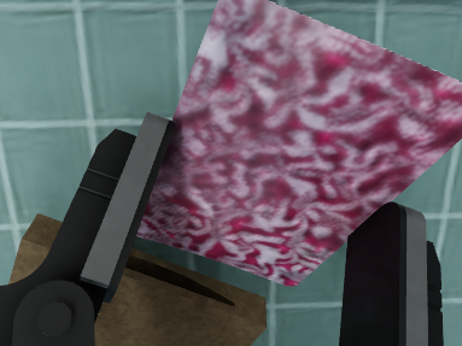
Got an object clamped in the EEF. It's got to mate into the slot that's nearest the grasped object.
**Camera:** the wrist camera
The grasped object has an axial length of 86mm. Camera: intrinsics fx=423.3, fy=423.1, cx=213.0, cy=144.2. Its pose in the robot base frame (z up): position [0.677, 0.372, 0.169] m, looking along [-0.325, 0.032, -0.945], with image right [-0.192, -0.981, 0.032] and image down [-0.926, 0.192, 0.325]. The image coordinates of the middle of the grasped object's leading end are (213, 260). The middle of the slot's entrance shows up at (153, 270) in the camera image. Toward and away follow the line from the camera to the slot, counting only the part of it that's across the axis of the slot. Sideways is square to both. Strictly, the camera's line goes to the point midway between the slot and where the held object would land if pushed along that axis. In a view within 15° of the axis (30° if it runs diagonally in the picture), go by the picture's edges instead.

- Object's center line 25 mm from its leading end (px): (242, 219)
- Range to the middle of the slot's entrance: 14.9 cm

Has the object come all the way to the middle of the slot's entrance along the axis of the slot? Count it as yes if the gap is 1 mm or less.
No
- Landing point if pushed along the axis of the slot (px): (194, 286)

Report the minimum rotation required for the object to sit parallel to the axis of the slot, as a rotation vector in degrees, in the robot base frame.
[8, 9, -4]

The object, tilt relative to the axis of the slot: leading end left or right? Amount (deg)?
0°

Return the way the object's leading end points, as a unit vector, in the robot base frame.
[-0.76, 0.47, -0.45]

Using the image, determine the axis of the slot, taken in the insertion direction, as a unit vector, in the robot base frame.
[-0.78, 0.57, -0.27]

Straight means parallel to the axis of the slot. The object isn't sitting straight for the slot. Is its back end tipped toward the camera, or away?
Toward

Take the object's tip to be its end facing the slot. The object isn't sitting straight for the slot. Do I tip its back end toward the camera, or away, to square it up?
Away

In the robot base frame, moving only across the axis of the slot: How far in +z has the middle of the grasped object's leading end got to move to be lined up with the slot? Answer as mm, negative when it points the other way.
-0.5
